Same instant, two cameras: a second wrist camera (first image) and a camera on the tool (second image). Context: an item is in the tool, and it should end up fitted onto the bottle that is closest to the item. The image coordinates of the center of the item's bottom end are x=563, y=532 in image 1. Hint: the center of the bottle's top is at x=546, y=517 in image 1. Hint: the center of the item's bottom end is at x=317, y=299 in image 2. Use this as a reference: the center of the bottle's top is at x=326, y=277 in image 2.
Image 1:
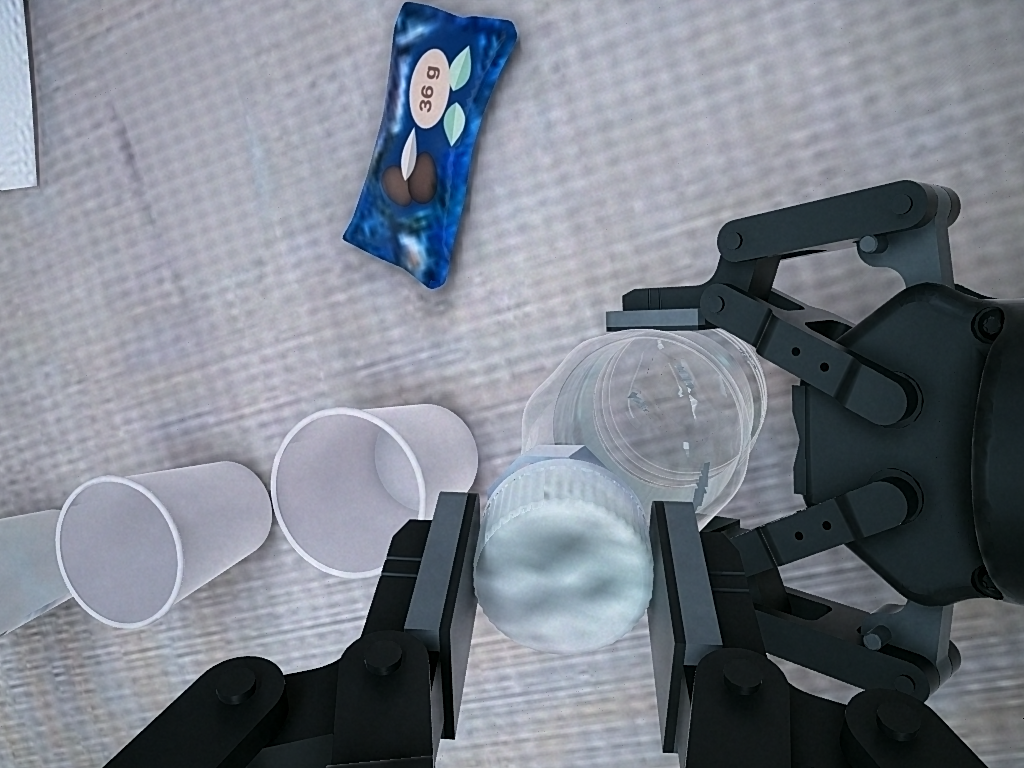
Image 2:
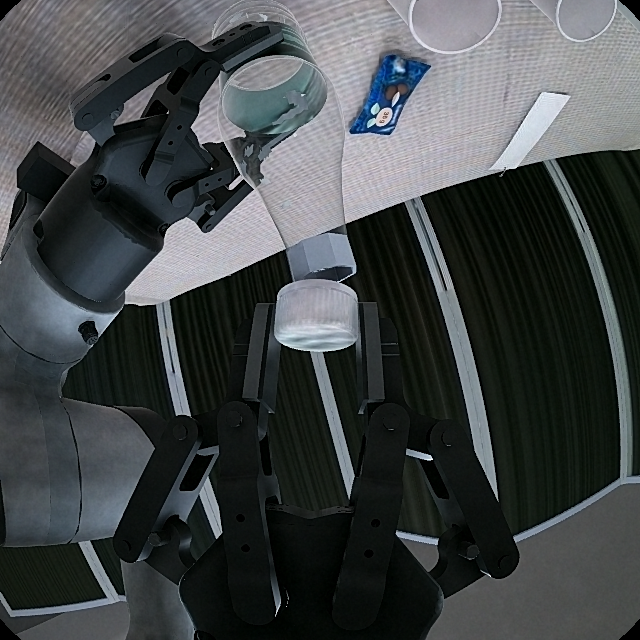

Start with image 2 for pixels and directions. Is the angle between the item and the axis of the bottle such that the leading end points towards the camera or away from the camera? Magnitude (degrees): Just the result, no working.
Away, 16°
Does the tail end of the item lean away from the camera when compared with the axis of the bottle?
No
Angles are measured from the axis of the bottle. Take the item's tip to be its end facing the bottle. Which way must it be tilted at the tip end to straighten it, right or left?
left
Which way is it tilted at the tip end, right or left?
right
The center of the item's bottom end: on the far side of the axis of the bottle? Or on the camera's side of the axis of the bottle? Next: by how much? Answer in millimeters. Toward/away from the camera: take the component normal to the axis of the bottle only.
Camera's side, 0.5 mm
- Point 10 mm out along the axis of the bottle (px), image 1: x=531, y=530
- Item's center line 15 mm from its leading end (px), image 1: x=562, y=578
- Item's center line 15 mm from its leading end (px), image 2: x=316, y=335
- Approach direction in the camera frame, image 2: [-0.25, -0.96, 0.15]
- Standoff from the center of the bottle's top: 7.8 mm
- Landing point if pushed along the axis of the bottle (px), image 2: x=312, y=280
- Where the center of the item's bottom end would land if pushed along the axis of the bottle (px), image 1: x=574, y=522
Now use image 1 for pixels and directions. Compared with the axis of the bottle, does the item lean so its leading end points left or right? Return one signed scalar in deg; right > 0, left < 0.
-14
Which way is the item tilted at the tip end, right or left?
Left
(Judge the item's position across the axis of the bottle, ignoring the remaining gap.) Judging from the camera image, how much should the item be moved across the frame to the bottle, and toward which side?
5.8 mm toward the left
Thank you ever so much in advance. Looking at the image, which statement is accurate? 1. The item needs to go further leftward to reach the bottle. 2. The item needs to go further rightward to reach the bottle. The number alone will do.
1
